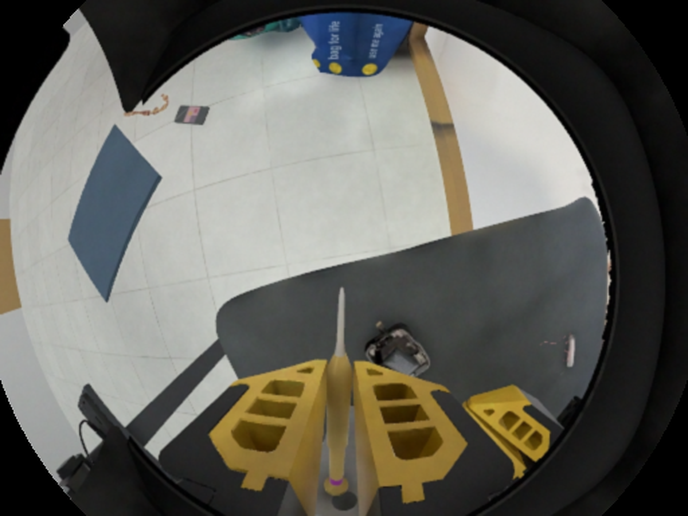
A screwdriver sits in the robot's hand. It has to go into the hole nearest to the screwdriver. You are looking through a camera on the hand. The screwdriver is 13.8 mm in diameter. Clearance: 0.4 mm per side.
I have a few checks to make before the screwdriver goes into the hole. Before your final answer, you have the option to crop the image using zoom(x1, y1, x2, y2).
zoom(260, 376, 400, 516)
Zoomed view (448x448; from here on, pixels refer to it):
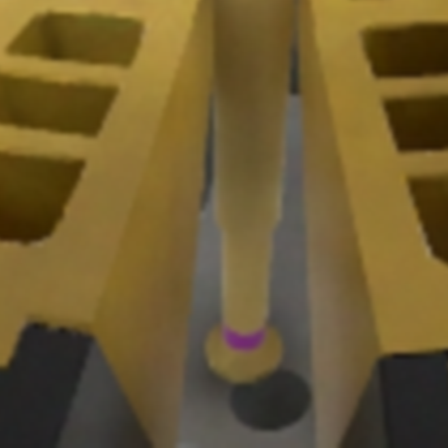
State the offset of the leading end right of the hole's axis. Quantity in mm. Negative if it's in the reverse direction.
-1.9
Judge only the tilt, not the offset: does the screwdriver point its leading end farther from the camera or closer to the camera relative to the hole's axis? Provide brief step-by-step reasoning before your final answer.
Leading end at (243, 354)
50 mm back along its center line: (247, 211)
If it were straight, that would be at (190, 195)
The difference has a component of 25.6 px closer to the camera
At about 4.65 px/mm, that's 25.6 / 4.65 = 5.5 mm
Its back end leans asin(5.5 / 50) = 6° that way, so its leading end points farther from the camera
=> Farther
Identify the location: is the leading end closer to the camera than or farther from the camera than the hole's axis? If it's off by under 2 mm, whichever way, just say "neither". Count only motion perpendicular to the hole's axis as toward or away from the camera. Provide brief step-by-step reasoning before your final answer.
Leading end at (243, 354), hole at (270, 398)
Gap along the axis ≈ 3.4 mm
Pushed straight in, it lands at (246, 362)
Its miss has a component of 40.9 px farther from the camera
Scale that way ≈ 4.16 px/mm
Offset = 40.9 / 4.16 = 9.8 mm
=> Farther
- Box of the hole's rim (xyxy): [229, 367, 311, 431]
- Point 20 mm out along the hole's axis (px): (253, 349)
